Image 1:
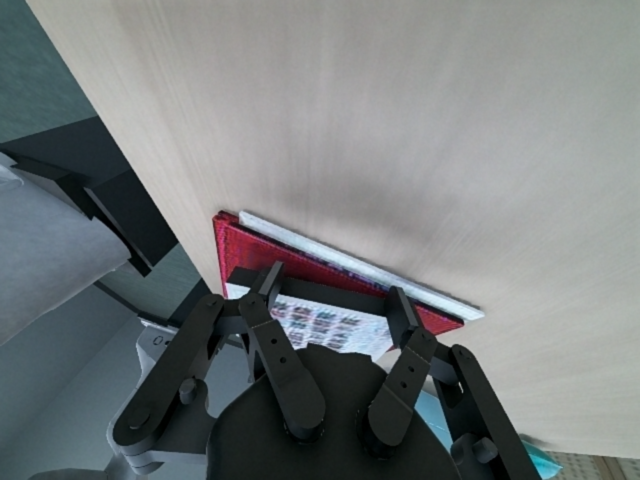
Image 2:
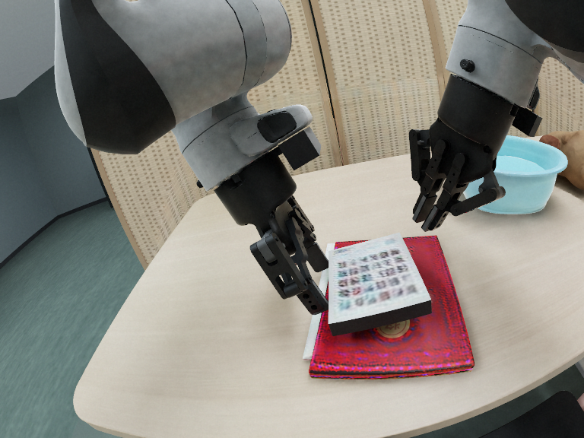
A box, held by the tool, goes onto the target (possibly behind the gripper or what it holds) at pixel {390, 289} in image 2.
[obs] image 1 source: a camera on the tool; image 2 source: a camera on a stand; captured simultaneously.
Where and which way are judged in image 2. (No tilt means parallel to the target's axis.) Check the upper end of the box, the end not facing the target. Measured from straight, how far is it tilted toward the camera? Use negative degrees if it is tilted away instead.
-6°
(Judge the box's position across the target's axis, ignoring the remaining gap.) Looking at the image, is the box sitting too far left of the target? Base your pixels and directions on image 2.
Yes
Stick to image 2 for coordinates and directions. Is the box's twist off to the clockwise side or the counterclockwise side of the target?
counterclockwise
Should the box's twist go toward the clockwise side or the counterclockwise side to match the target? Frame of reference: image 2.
clockwise
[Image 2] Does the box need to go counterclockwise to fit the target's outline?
No
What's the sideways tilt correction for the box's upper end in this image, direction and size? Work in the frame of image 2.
Right, 7°
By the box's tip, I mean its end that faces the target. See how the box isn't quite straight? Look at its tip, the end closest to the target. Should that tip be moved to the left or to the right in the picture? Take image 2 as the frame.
Left
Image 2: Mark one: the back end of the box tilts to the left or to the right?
left
